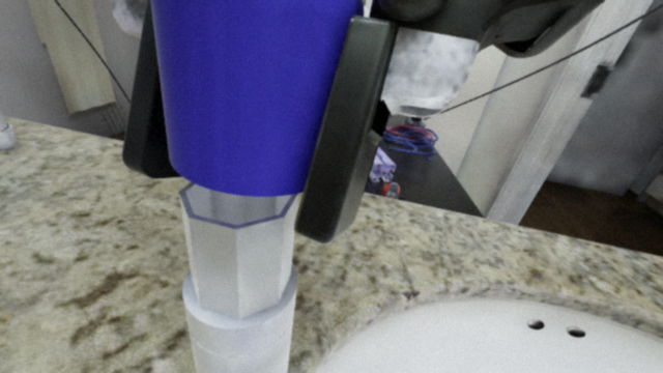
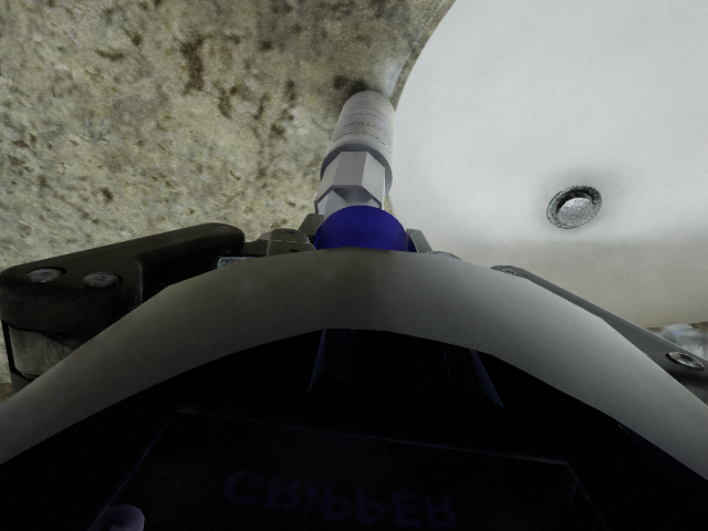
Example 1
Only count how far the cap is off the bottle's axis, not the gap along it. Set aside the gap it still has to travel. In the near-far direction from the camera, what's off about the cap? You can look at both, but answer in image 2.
It's too far from the camera.
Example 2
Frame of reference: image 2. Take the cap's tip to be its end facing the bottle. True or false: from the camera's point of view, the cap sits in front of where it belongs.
False
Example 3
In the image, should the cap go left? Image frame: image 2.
Yes
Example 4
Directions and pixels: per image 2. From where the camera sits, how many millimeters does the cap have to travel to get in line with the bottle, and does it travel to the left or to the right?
7.4 mm, to the left
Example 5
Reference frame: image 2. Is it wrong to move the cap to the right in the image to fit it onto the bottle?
Yes
